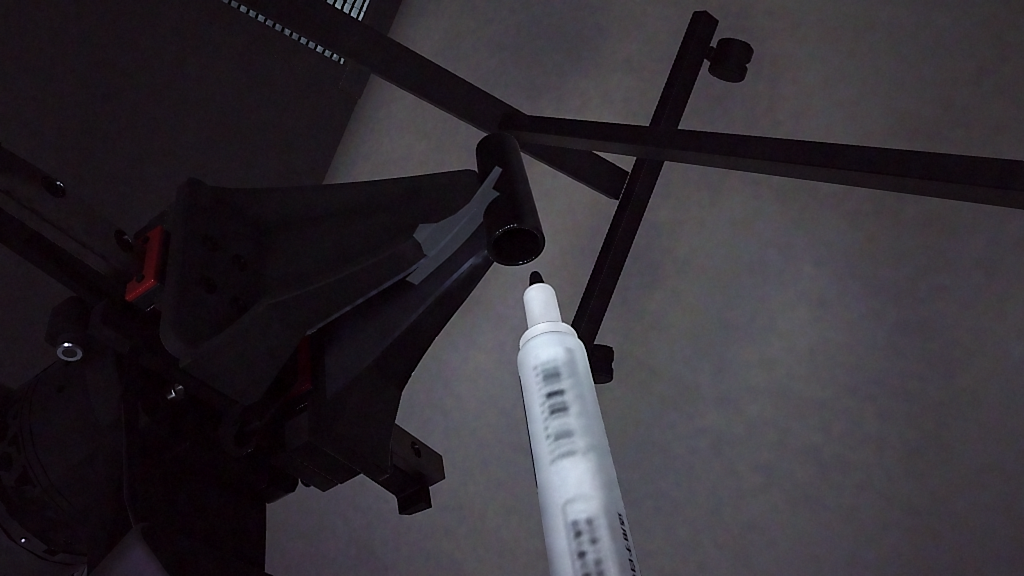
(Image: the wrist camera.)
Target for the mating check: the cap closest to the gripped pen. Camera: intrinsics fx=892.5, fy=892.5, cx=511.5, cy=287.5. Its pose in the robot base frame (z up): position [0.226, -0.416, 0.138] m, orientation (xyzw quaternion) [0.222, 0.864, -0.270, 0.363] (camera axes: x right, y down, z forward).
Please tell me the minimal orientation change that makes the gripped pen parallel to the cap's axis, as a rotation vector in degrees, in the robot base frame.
[-5, 0, -3]
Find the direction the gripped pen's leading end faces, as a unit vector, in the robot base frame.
[0.05, -0.99, -0.14]
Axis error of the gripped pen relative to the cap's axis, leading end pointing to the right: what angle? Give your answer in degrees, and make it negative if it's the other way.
1
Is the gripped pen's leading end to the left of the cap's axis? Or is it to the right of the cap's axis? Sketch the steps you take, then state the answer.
Leading end at [534, 272], cap at [516, 246]
Gap along the axis ≈ 7.2 mm
Pushed straight in, it lands at [529, 251]
Its miss has a component of 12.3 px to the right
Scale that way ≈ 4.16 px/mm
Offset = 12.3 / 4.16 = 3.0 mm
=> Right
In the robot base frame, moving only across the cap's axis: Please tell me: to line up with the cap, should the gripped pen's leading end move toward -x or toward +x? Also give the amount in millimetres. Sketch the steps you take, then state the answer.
Move to the right ≈ -2.9 mm, along [-0.76, 0.04, -0.65]
Move away from the viewer ≈ -2.5 mm, along [0.65, 0.04, -0.76]
x: -2.9 × -0.76 + -2.5 × 0.65 = 0.6 mm
=> 0.6 mm +x
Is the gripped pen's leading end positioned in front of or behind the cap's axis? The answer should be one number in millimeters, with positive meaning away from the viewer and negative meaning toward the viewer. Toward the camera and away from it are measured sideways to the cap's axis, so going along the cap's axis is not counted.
2.5
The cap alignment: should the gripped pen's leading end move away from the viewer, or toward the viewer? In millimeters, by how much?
2.5 mm toward
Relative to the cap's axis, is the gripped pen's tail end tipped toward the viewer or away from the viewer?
Toward
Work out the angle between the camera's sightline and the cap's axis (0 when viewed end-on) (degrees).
46
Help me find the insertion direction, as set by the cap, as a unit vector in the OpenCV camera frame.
[-0.14, -0.74, 0.66]
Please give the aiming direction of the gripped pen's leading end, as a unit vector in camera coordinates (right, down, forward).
[-0.12, -0.68, 0.73]
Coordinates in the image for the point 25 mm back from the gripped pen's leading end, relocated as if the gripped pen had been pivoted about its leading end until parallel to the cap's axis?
[552, 355]
